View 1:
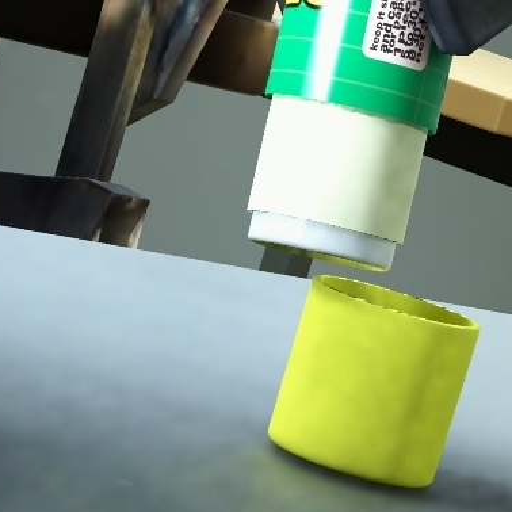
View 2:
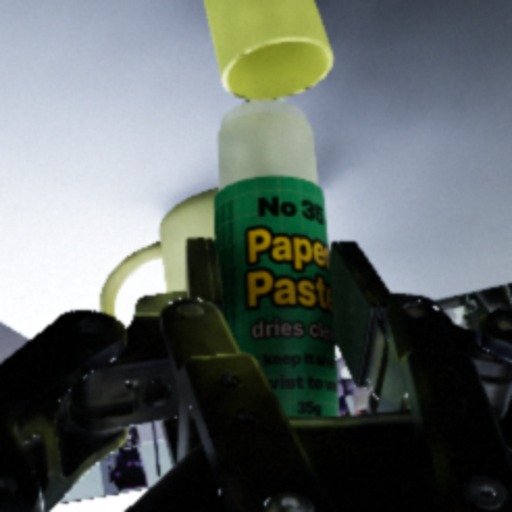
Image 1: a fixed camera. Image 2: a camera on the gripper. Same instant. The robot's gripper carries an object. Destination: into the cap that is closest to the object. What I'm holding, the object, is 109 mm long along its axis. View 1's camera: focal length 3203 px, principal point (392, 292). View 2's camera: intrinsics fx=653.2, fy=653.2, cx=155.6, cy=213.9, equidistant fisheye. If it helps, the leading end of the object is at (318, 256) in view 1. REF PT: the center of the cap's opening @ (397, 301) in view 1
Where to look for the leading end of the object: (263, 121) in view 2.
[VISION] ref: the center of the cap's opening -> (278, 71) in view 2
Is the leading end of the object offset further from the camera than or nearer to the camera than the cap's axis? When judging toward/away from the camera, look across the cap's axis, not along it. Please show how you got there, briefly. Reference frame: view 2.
View 2: leading end at (263, 121), cap at (278, 71)
View 1: leading end at (318, 256), cap at (397, 301)
Let g be the gap along the axis, d the offset away from view 2's camera, and s the offset to the right in view 2
s ≈ -7.3 mm
In view 2 it looks 12.9 mm out along the axis: 0.86 g + 0.51 d + 0.01 s = 12.9
In view 1 it looks 3.4 mm out along the axis: 0.99 g - 0.1 d - 0.06 s = 3.4
Solving: g = 4.8 mm, d = 17.4 mm
Answer: further

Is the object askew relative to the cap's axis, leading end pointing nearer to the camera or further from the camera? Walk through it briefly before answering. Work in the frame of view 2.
If it were straight, the object would be seen about 64° from end-on
It's seen about 59° from end-on
Its back end leans 64 - 59 = 5° nearer to the camera, so its leading end points further from the camera
Answer: further

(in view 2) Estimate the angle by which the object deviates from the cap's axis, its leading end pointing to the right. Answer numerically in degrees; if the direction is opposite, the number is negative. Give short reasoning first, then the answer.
Leading end at (263, 121)
50 mm back along its center line: (273, 291)
If it were straight, that would be at (302, 291)
The difference has a component of 27.2 px to the left
At about 3.87 px/mm, that's 27.2 / 3.87 = 7.0 mm
Its back end leans asin(7.0 / 50) = 8° that way, so its leading end points to the right
Answer: +8
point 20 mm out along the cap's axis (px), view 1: (431, 191)
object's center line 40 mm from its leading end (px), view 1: (369, 27)
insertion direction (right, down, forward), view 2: [-0.14, -0.93, 0.35]
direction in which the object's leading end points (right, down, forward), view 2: [0.02, -0.92, 0.40]
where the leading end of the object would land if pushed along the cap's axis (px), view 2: (260, 107)
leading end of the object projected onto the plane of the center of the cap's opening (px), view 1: (310, 282)

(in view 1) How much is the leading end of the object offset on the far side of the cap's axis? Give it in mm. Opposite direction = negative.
-11.3

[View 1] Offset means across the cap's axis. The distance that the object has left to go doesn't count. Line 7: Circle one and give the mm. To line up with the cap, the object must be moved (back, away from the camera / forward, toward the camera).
Back, away from the camera, 11.3 mm
